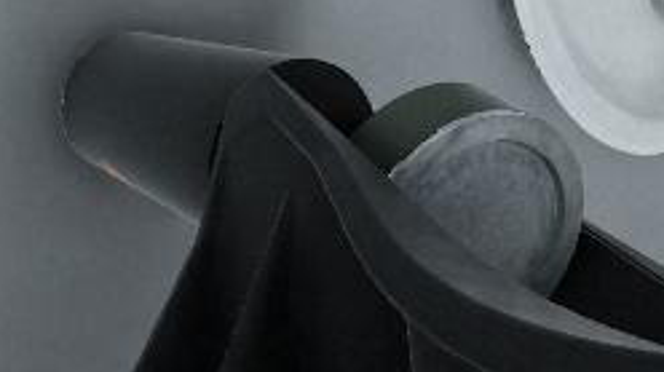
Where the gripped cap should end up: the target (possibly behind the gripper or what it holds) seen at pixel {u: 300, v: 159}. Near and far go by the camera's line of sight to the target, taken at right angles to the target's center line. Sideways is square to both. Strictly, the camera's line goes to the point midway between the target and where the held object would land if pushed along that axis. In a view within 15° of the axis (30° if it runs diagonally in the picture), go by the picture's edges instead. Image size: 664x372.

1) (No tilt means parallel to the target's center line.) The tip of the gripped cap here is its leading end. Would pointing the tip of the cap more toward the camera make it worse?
No
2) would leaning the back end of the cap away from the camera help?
yes
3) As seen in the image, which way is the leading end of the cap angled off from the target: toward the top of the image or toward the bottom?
top
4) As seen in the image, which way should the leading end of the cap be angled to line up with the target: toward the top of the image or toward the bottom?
bottom
